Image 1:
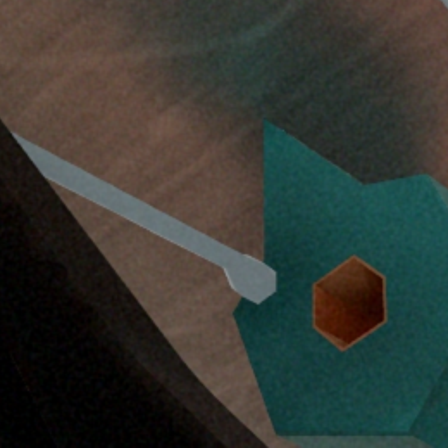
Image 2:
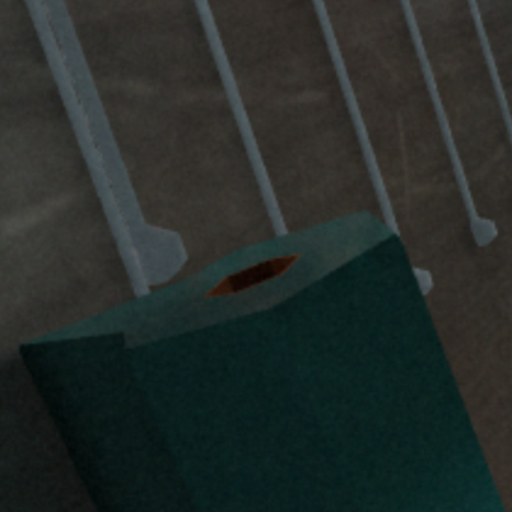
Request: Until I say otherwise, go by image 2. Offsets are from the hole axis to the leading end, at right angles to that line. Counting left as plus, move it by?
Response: -8 mm
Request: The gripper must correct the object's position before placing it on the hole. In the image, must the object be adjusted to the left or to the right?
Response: To the right
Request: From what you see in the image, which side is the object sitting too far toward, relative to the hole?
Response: The left
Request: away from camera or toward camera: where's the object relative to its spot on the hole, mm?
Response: toward camera, 3 mm
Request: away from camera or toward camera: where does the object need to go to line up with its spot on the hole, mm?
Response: away from camera, 3 mm
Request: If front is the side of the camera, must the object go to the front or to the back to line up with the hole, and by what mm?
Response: To the back, 3 mm.
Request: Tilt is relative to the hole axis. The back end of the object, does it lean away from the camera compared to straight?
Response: No
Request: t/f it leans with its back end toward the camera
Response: true
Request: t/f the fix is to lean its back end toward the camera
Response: false
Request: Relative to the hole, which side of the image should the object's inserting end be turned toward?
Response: Right
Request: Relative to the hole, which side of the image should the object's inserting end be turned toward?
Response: Right
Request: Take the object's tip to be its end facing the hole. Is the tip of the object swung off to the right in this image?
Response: No.
